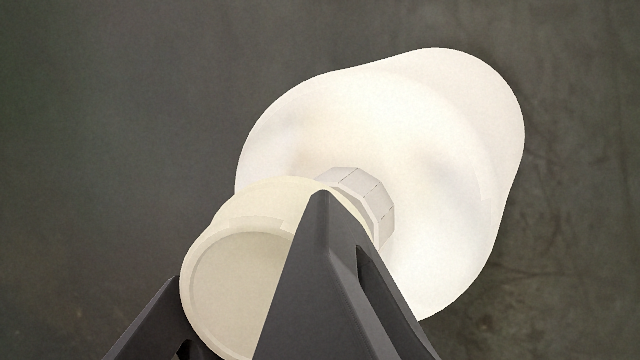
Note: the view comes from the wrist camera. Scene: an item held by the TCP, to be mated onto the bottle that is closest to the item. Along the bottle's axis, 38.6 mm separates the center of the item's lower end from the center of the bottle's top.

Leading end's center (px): (292, 253)
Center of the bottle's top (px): (326, 233)
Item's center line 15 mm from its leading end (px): (275, 280)
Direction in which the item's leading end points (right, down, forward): [0.21, -0.29, 0.93]
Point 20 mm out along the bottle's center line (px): (303, 254)
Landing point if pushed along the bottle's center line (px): (339, 211)
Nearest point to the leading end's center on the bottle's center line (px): (277, 279)

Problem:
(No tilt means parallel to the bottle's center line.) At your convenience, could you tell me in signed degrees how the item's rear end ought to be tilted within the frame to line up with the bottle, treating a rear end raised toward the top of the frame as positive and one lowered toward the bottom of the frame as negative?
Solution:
+4°

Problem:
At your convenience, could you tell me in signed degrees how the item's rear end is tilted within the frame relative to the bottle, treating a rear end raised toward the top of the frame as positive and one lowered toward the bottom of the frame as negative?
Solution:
-4°

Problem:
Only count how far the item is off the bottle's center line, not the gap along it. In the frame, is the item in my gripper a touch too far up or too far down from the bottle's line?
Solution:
up

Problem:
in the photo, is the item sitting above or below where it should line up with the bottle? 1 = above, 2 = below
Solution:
1

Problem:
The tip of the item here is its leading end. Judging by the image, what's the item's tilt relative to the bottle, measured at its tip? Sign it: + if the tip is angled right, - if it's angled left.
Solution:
-6°

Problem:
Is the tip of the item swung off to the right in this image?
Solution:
No.

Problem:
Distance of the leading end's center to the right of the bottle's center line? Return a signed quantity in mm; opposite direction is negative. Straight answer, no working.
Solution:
4.0
